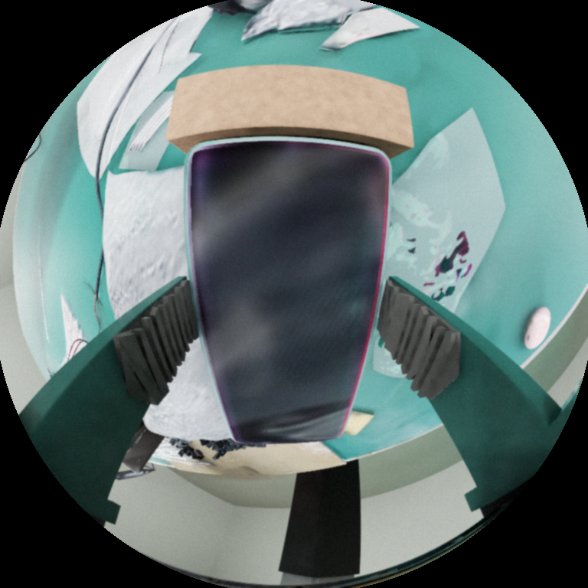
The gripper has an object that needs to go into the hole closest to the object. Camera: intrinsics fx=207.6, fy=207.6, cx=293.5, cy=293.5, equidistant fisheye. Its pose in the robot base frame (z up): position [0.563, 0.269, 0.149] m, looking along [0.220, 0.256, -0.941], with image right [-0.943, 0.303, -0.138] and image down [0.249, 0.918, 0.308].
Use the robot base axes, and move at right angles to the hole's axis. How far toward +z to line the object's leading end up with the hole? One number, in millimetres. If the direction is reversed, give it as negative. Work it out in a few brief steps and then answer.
Move to the right ≈ -0.1 mm, along [-0.94, 0.32, -0.16]
Move further from the camera ≈ 21.3 mm, along [0.15, -0.05, -0.99]
z: -0.1 × -0.16 + 21.3 × -0.99 = -21.1 mm
Answer: -21.1
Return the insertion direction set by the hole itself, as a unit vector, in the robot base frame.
[-0.32, -0.95, 0.00]
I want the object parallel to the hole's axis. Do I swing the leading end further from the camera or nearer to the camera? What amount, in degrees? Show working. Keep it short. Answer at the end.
If it were straight, the object would be seen about 66° from end-on
It's seen about 68° from end-on
Its tail end leans 68 - 66 = 2° further from the camera, so its leading end points nearer to the camera
Answer: 2° further
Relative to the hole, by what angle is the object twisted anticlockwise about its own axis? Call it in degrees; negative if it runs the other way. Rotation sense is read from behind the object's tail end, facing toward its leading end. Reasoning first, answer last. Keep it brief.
Across its leading end, its midline runs from [197, 146] to [380, 152]
Matched to the hole, that would run from [197, 146] to [380, 151]
So it's rolled about 1° clockwise
Answer: -1
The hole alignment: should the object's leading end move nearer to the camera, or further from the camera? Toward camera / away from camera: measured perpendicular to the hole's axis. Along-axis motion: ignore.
further
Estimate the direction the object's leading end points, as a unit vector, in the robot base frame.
[-0.33, -0.94, 0.04]
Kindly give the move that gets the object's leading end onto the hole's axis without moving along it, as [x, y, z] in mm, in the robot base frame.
[3.3, -1.1, -21.0]
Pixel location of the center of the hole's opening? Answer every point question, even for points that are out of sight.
[290, 141]
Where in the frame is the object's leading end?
[290, 140]
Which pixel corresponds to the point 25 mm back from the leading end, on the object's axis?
[289, 204]
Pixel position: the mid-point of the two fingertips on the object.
[288, 305]
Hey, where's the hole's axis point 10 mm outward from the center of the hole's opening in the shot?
[290, 160]
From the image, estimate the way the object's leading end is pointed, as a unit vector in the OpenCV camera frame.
[0.02, -0.93, -0.36]
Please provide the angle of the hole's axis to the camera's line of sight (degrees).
66
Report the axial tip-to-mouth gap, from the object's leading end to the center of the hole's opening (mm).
9.0
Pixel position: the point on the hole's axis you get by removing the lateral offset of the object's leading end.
[290, 158]
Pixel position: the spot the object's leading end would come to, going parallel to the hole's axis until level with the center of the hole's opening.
[291, 120]
